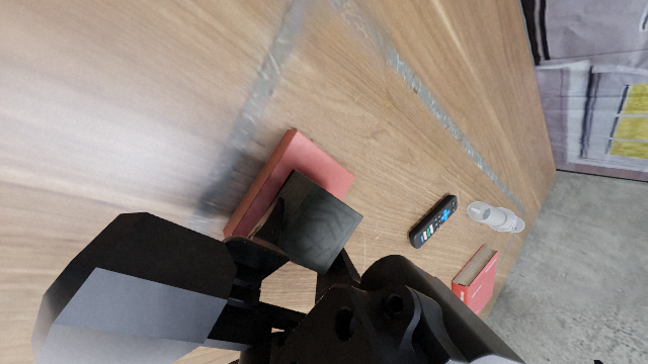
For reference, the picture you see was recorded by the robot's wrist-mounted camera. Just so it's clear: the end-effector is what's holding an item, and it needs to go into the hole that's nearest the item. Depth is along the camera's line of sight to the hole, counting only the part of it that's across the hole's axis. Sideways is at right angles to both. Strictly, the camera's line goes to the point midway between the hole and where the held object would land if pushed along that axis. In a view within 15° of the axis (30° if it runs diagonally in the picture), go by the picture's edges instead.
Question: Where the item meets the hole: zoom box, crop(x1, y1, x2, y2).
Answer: crop(220, 140, 350, 270)
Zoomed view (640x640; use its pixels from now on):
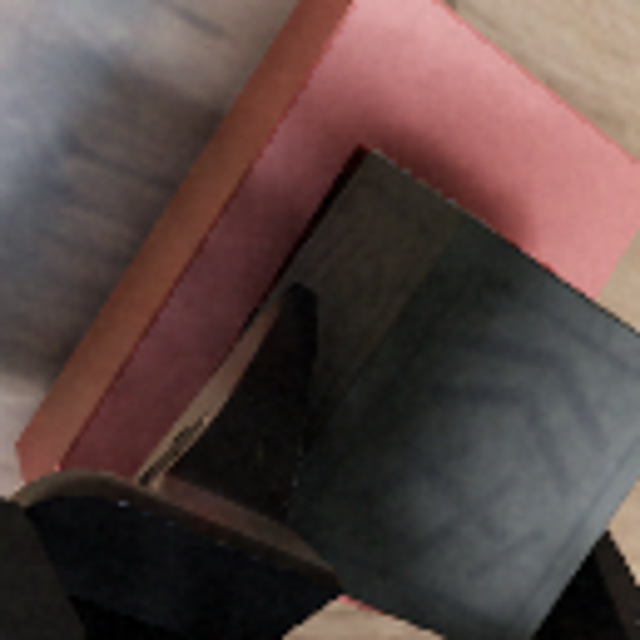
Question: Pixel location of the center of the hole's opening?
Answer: (387, 336)
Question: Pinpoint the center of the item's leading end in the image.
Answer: (394, 336)
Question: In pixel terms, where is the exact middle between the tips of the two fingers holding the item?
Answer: (405, 370)
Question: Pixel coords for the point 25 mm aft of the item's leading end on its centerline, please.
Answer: (434, 386)
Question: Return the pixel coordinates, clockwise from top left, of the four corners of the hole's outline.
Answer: (358, 142), (555, 269), (412, 504), (185, 417)
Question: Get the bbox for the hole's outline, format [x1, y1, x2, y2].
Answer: [185, 142, 555, 504]
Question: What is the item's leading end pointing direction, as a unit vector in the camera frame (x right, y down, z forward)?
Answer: [-0.39, -0.23, 0.89]
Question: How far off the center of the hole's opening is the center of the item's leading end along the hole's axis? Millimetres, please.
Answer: 8 mm
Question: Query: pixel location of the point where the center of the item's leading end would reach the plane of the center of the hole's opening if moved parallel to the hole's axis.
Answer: (378, 322)
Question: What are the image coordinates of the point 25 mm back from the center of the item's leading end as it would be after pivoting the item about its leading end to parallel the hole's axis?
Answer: (452, 388)
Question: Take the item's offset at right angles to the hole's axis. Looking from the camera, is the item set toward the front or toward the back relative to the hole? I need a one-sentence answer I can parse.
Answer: It is set toward the front.
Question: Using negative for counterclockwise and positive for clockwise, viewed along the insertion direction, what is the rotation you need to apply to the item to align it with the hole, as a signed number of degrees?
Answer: -2°
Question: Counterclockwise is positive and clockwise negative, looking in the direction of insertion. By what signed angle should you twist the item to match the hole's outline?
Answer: +2°
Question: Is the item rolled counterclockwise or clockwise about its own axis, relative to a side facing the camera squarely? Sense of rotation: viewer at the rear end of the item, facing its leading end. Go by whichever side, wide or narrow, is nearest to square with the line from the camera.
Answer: counterclockwise
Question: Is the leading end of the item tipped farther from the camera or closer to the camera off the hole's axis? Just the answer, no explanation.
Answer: farther
